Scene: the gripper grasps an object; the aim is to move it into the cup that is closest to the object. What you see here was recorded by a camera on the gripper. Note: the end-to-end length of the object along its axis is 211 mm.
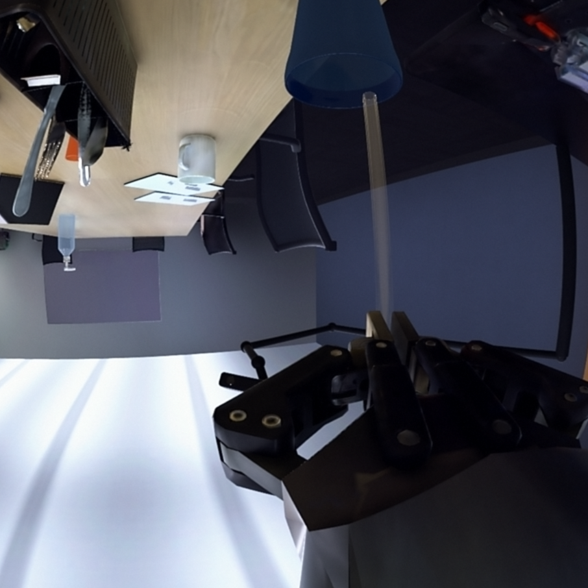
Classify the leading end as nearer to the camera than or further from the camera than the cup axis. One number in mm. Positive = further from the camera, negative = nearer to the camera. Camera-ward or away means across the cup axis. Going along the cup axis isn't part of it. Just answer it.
-1.8
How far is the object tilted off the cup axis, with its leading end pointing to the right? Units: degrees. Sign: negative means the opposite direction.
-1.5
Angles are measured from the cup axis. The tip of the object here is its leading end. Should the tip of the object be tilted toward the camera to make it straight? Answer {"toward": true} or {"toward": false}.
{"toward": true}
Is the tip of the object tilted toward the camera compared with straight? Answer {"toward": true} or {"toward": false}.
{"toward": false}
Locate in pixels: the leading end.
[369, 95]
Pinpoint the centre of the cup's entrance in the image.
[343, 85]
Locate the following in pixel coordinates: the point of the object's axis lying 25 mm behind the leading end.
[372, 122]
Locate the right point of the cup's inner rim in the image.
[400, 84]
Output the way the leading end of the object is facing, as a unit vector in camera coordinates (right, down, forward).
[0.02, -0.97, 0.23]
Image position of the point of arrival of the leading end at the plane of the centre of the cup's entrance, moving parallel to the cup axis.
[368, 83]
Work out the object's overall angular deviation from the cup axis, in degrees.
16.8°
